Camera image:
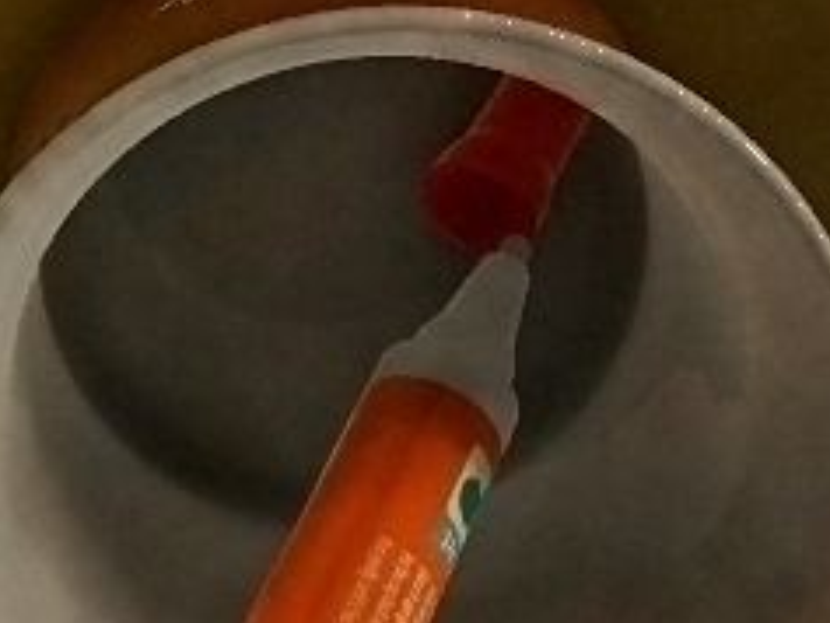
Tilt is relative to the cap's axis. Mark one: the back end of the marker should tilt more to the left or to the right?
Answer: left

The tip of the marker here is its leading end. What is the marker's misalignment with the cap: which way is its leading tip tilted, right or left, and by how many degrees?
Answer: Left, 4 degrees

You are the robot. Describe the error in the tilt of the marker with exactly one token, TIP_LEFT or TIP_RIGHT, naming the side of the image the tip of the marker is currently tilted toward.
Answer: TIP_LEFT

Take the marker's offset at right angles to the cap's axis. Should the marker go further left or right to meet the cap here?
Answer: left

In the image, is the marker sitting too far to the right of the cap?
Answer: Yes

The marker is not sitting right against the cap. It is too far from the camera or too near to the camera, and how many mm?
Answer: Too near to the camera, by 3.7 mm.

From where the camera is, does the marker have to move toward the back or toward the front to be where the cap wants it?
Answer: back

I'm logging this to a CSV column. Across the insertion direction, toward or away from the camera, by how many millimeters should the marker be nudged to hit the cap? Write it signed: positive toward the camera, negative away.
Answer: -3.7
